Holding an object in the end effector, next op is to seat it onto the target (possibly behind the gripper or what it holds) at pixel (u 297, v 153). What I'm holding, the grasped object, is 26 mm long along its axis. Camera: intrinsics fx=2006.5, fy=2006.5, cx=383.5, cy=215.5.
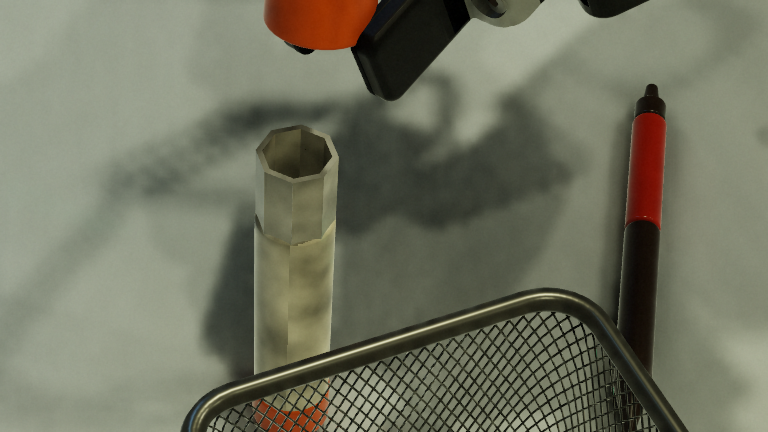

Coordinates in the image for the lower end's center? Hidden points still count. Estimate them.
(318, 23)
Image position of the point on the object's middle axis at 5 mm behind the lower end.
(320, 2)
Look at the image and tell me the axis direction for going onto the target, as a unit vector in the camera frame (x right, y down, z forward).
[-0.05, 0.67, 0.74]
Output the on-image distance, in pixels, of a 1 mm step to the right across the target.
4.3
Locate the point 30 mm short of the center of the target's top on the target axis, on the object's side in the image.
(299, 58)
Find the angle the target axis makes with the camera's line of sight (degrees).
44
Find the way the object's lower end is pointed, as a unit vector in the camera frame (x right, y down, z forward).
[-0.11, 0.81, 0.58]
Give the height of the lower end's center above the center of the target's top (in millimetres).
42.3
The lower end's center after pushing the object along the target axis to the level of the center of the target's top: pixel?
(313, 159)
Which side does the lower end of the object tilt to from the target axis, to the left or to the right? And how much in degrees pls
3° left
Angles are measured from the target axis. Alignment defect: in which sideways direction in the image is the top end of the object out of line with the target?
Right
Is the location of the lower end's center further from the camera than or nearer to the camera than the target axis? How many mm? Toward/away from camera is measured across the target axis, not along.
1.8 mm nearer
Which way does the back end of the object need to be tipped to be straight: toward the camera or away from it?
The back end needs to be tipped toward the camera.
